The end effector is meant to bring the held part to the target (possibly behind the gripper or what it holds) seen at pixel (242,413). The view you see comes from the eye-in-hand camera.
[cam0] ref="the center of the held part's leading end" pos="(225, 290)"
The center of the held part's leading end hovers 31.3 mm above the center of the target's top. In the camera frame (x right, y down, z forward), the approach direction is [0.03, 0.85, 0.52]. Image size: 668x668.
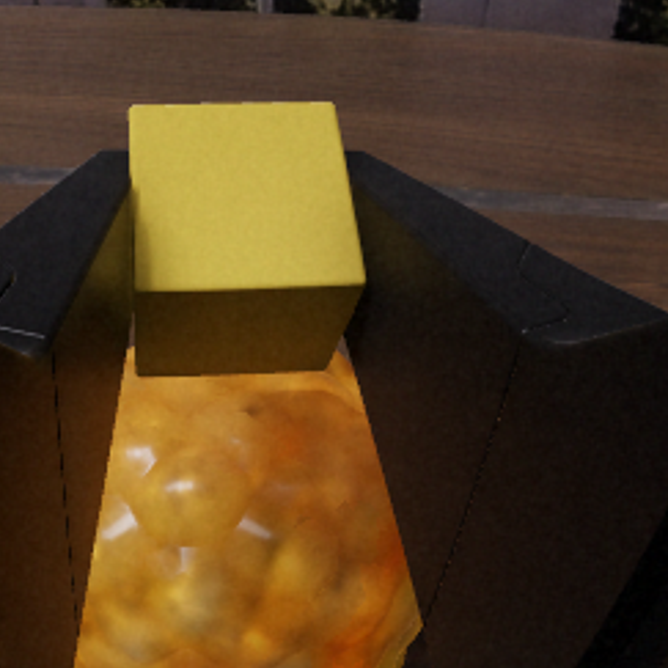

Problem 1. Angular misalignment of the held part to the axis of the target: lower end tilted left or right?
left

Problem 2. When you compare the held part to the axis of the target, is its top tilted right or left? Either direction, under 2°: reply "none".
right

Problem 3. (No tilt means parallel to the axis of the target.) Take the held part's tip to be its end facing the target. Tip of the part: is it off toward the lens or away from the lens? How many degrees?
Away from the lens, 27°

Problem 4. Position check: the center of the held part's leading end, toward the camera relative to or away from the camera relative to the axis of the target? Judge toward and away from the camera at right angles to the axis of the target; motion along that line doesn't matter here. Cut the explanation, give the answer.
toward

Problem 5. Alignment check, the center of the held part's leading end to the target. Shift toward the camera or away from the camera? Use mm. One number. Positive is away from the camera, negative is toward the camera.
+9

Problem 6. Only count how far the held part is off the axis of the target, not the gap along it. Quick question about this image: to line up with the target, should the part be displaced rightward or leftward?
It should be displaced rightward.

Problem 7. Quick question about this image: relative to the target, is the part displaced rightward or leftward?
It's displaced leftward.

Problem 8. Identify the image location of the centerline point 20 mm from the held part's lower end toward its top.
(239, 210)

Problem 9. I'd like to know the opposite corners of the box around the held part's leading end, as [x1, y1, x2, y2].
[131, 210, 327, 379]

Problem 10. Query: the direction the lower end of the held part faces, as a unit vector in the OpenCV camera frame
[0.01, 0.53, 0.85]

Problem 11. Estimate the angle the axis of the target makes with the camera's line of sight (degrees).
46°

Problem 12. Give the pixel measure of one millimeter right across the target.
6.2

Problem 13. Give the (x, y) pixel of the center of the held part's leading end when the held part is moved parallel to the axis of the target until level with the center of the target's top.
(219, 453)
